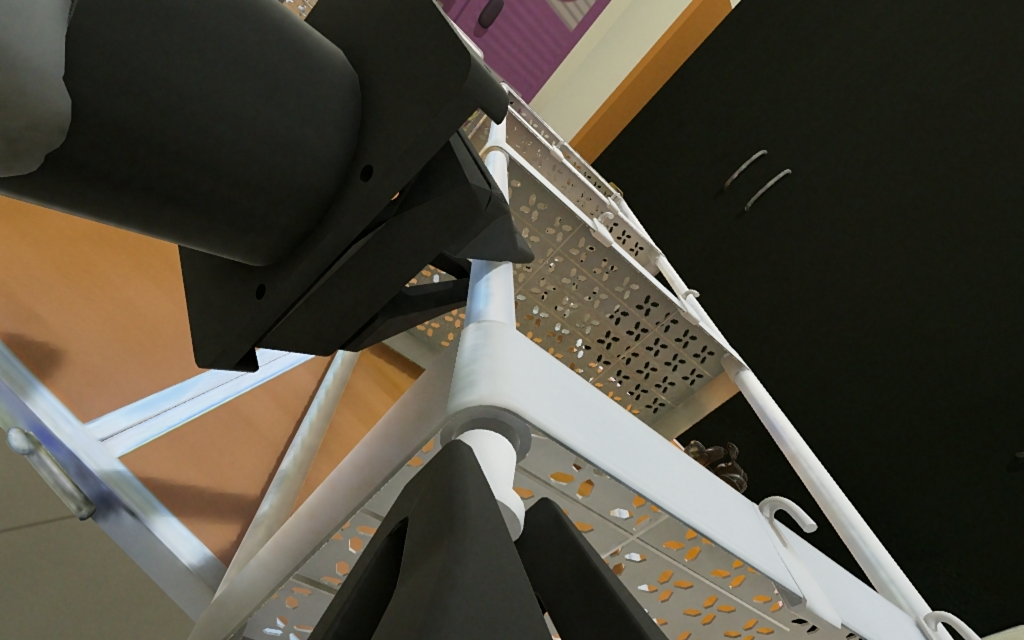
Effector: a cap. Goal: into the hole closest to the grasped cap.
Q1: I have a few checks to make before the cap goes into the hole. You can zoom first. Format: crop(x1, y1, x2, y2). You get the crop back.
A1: crop(440, 410, 570, 540)
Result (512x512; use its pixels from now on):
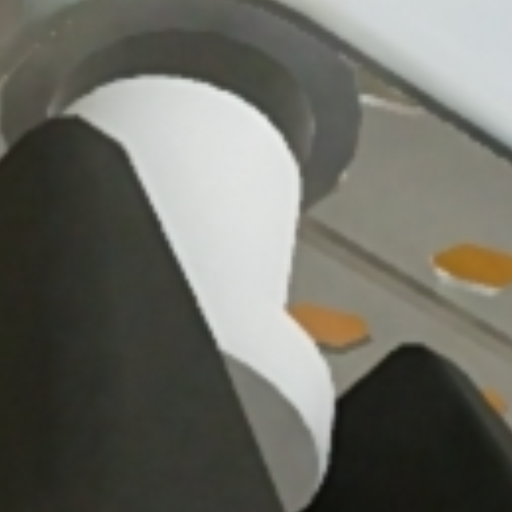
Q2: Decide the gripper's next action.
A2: Tilt the cap's tail end 8 deg right and 4 deg towards the camera, pivoting on its leading end. Shift the cap 0.6 mm away from the camera. Then guide it straight in.
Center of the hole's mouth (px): (180, 129)
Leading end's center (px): (175, 158)
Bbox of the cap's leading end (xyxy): [50, 67, 303, 242]
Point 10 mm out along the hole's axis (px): (173, 286)
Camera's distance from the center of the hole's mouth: 9.8 cm
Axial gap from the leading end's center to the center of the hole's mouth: 2.6 mm
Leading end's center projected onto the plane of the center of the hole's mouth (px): (177, 120)
